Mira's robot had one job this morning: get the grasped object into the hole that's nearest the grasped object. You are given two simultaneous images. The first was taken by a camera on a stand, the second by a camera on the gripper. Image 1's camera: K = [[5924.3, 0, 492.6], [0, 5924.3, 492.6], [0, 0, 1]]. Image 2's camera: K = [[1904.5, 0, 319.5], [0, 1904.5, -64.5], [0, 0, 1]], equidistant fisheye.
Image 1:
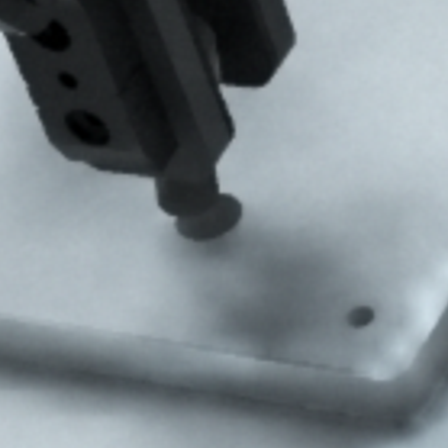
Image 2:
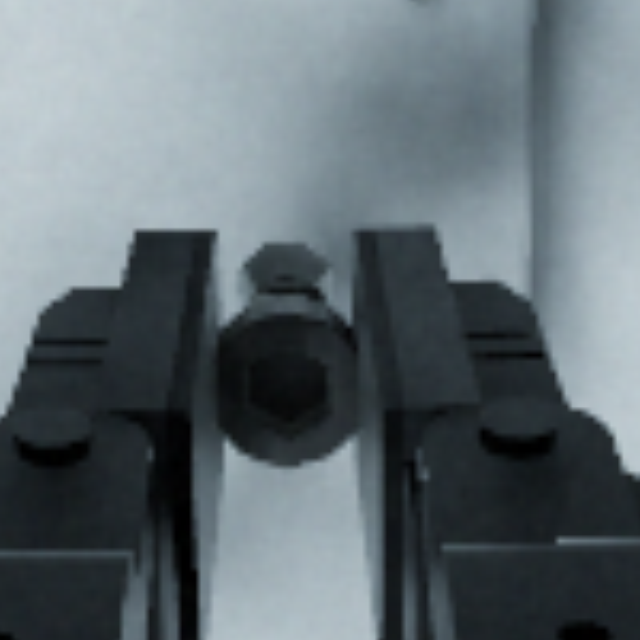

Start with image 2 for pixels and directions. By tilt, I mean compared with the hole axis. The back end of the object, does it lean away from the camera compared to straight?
No
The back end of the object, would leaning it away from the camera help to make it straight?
Yes
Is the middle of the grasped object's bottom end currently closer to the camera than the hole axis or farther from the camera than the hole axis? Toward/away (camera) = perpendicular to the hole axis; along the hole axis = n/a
Farther
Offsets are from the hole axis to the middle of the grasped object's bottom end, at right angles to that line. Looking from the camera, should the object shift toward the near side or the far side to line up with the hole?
Near side
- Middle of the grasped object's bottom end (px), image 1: (188, 196)
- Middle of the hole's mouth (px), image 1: (208, 216)
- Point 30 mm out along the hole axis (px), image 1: (148, 44)
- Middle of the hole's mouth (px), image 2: (285, 287)
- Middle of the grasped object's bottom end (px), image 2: (287, 318)
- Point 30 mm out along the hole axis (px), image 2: (284, 418)
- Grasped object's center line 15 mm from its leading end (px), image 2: (287, 354)
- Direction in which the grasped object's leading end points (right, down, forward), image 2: [-0.02, -0.01, 1.00]
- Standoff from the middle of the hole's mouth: 3 mm
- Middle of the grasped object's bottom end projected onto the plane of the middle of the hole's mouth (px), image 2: (287, 306)
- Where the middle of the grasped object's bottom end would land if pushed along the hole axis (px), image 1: (195, 215)
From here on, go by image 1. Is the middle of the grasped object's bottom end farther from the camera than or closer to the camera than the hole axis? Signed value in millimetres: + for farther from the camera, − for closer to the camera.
1
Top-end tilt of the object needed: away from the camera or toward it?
The top end needs tilting 6° away from the camera.
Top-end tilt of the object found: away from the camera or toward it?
The top end is tilted 6° toward the camera.
